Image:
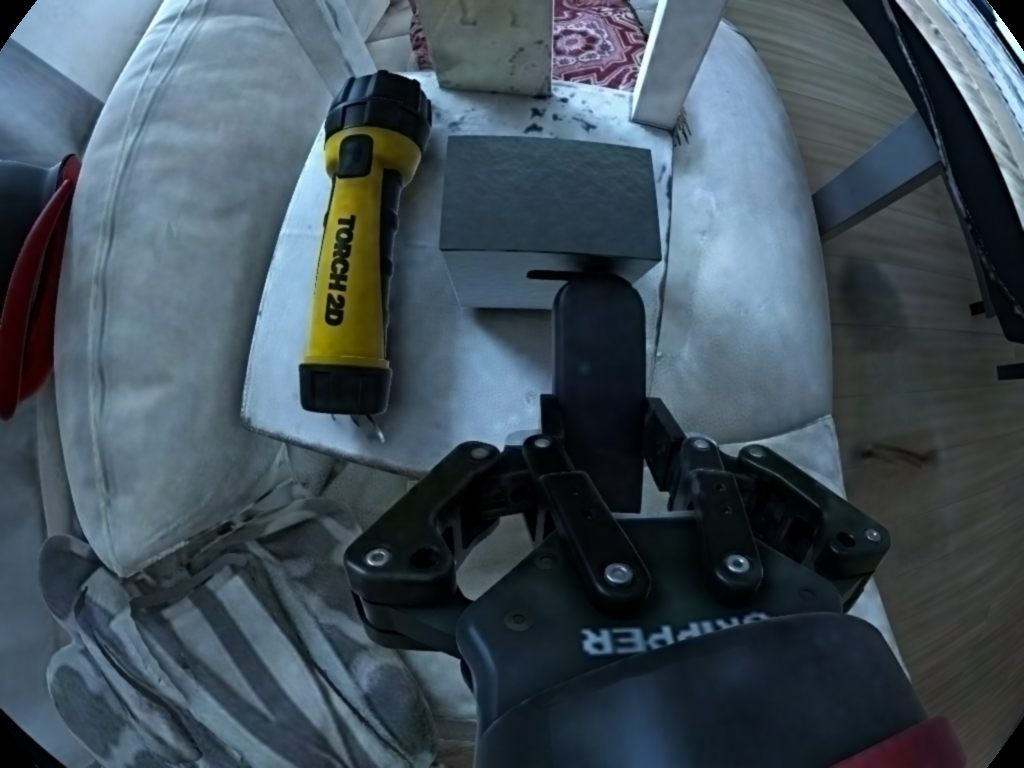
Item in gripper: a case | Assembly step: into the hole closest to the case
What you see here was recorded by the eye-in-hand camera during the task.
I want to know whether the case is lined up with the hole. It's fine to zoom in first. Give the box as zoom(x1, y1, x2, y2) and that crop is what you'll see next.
zoom(480, 170, 800, 490)
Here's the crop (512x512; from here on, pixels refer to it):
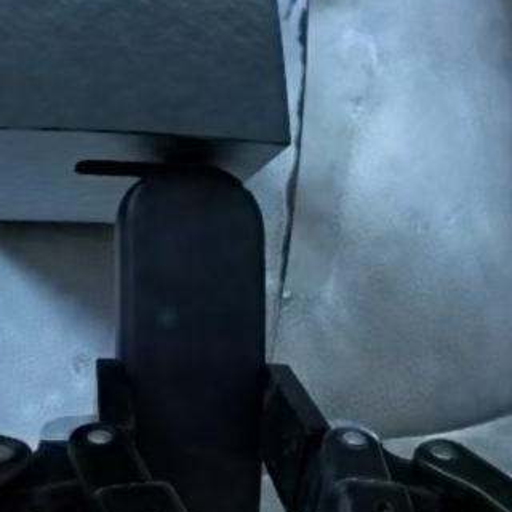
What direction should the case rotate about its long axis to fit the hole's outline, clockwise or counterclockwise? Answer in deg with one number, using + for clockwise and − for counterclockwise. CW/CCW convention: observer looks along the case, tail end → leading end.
-3
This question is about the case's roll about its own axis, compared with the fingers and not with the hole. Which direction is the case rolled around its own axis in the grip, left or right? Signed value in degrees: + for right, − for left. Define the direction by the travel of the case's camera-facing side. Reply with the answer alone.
6
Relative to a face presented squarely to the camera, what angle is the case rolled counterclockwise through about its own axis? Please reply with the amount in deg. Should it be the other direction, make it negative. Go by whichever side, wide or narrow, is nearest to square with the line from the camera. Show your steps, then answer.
Across its leading end, its midline runs from x=153, y=164 to x=222, y=168
Square to the camera, that would run from x=152, y=166 to x=224, y=166
So it's rolled about 17° clockwise
Final answer: -17
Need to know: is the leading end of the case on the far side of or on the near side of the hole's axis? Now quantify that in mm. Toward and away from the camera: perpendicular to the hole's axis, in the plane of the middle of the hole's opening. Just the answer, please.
Near side, 5.6 mm
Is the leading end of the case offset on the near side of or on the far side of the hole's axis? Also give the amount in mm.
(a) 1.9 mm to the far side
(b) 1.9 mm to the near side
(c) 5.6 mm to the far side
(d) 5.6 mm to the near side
d
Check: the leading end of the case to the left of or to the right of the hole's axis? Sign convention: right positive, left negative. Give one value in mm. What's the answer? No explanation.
10.7
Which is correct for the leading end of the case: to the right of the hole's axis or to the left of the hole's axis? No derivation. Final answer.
Right
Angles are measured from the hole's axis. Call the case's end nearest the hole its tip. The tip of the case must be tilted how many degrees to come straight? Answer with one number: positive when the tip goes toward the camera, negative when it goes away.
-3°
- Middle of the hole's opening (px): x=147, y=170
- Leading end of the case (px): x=188, y=166
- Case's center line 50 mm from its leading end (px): x=190, y=362
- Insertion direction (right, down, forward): [0.02, -1.00, 0.04]
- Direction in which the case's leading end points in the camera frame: [0.00, -1.00, -0.02]
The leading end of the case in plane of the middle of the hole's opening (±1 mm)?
Yes
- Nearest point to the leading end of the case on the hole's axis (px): x=147, y=172
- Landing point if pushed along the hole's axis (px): x=188, y=163
